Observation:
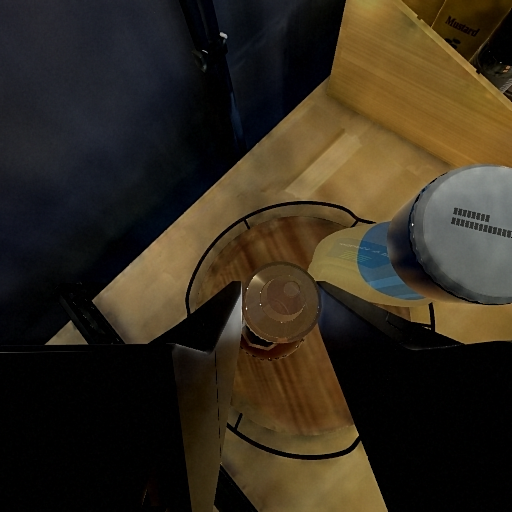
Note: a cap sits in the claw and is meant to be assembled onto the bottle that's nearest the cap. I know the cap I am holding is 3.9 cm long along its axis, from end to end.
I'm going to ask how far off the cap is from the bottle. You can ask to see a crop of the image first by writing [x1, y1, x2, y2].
[190, 220, 360, 390]
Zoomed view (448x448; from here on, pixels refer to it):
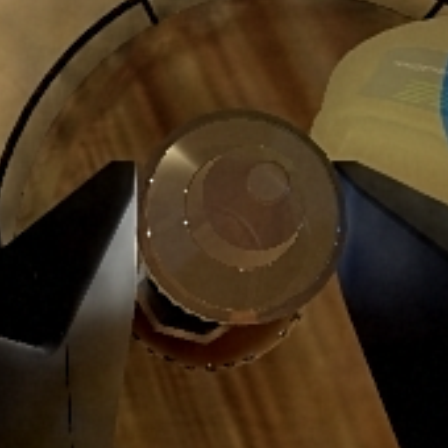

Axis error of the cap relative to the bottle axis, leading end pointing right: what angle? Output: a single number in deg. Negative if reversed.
-8

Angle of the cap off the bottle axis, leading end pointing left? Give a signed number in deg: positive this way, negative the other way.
8

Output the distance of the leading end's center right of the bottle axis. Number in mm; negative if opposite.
7.2

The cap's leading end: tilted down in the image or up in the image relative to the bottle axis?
Down

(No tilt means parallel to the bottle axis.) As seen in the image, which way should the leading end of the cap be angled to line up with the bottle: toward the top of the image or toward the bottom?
top

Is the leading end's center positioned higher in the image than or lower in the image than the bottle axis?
Higher

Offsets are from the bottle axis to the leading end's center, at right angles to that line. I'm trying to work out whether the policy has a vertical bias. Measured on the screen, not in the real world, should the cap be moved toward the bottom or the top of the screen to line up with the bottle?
Bottom

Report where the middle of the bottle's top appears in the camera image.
(194, 274)

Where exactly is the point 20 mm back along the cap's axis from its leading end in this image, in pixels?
(245, 206)

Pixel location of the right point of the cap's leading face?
(323, 226)

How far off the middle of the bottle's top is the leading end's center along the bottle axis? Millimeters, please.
Can't tell exactly when looking along the axis: roughly 16 to 30 mm. A side view would help.

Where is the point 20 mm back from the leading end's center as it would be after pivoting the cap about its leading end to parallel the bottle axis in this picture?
(225, 228)

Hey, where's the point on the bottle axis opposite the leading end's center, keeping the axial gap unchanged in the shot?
(185, 285)
